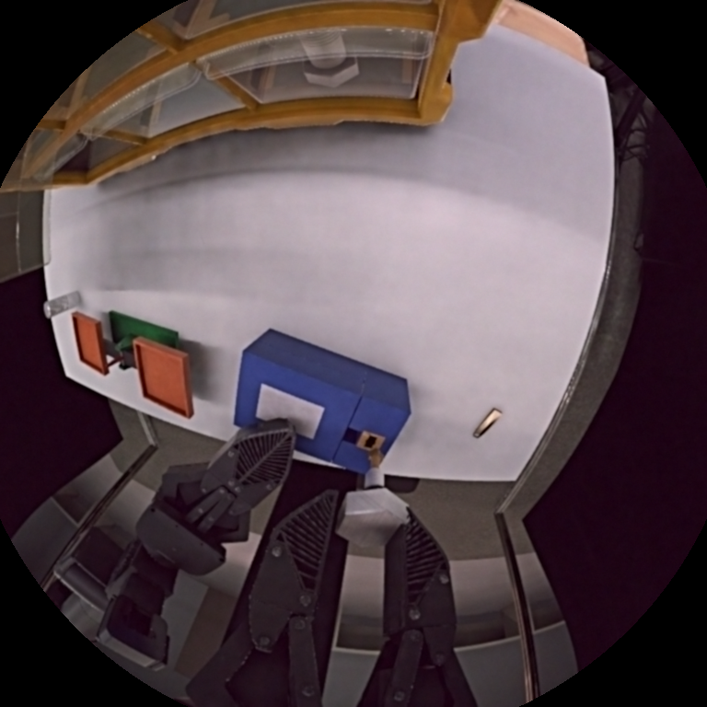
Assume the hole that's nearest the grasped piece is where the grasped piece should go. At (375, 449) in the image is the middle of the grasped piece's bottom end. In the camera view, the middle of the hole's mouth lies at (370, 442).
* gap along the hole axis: 11.4 mm
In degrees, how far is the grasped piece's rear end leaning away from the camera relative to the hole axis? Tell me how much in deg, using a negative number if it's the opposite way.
-5
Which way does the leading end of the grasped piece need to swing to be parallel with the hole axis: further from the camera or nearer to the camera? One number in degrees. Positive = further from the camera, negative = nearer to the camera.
-5
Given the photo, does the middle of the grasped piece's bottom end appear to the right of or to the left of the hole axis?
right
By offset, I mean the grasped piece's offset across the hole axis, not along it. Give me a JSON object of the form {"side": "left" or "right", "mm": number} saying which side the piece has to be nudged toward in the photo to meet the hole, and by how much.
{"side": "left", "mm": 4.4}
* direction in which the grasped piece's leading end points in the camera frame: [0.09, -0.32, 0.94]
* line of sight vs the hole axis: 42°
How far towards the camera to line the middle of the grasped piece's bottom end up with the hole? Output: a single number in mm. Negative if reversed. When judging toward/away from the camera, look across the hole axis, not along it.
-3.8
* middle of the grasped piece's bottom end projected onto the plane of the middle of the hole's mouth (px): (376, 439)
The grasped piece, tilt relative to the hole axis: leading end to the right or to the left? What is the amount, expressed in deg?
left, 1°
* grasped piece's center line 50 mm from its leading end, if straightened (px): (371, 504)
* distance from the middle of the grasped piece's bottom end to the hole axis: 5.8 mm
